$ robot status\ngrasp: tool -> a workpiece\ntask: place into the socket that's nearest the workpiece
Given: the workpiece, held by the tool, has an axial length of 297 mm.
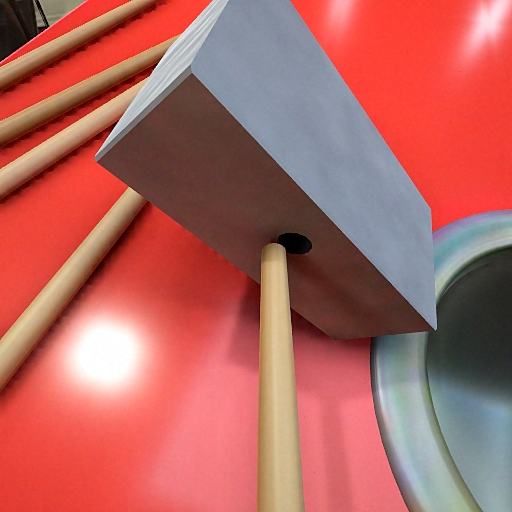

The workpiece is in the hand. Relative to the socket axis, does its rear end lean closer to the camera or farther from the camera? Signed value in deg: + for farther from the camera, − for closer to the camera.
-2

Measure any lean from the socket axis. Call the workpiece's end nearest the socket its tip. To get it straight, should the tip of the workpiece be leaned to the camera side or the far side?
Lean it 2° to the camera side.

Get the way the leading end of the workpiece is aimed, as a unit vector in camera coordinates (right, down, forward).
[0.01, -0.82, 0.57]

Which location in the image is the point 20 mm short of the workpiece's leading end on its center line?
(276, 359)

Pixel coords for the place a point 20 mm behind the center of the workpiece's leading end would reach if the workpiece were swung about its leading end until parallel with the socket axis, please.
(247, 357)

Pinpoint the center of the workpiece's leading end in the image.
(273, 248)

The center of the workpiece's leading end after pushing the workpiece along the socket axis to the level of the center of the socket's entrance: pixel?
(275, 239)

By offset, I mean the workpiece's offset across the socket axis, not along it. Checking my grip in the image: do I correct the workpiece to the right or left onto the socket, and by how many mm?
Right, 3.4 mm

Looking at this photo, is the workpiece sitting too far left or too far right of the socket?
It's sitting too far left.

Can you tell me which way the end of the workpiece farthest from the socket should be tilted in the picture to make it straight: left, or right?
Left

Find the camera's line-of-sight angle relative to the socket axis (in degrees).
54

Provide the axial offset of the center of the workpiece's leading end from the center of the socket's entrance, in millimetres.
2.0

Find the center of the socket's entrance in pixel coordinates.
(294, 244)
